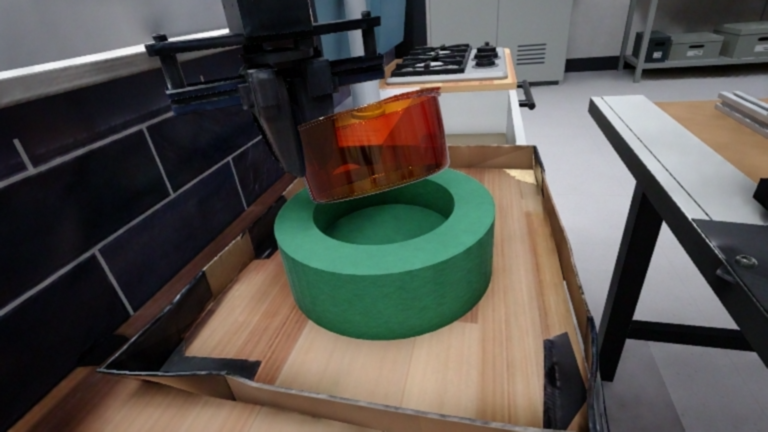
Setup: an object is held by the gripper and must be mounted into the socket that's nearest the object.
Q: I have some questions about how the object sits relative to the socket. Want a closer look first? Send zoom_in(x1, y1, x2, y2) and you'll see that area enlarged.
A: zoom_in(270, 80, 500, 310)
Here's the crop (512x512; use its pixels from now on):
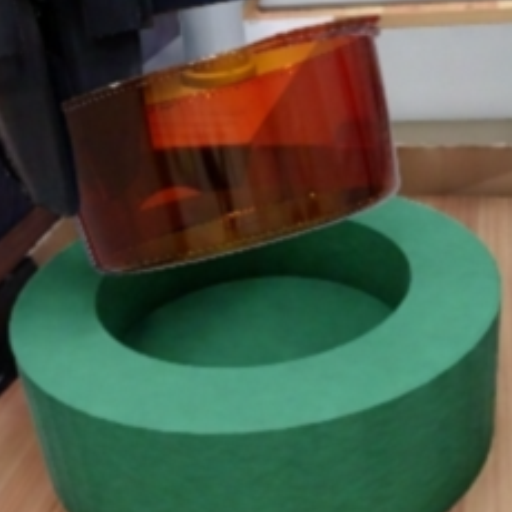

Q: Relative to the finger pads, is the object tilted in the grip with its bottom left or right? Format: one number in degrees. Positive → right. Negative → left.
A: 0

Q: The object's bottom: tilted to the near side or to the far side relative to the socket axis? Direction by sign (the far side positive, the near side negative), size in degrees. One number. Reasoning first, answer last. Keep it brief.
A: If it were straight, the object would be seen about 65° from end-on
It's seen about 85° from end-on
Its back end leans 85 - 65 = 20° to the far side, so its bottom points to the near side
=> -20

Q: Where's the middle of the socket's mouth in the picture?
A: (251, 277)

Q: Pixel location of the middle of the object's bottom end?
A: (247, 231)

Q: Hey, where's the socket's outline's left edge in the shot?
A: (95, 295)

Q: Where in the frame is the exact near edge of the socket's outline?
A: (261, 365)

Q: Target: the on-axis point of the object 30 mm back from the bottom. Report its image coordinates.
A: (215, 112)

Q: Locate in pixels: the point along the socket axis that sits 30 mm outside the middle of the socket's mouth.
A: (239, 169)

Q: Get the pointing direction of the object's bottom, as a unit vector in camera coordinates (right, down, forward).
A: [0.26, 0.95, 0.18]

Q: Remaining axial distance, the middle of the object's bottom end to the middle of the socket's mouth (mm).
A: 14.6 mm

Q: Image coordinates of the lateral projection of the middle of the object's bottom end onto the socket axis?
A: (245, 226)

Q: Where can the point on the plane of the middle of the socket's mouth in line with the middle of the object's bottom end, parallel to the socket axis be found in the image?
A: (253, 282)
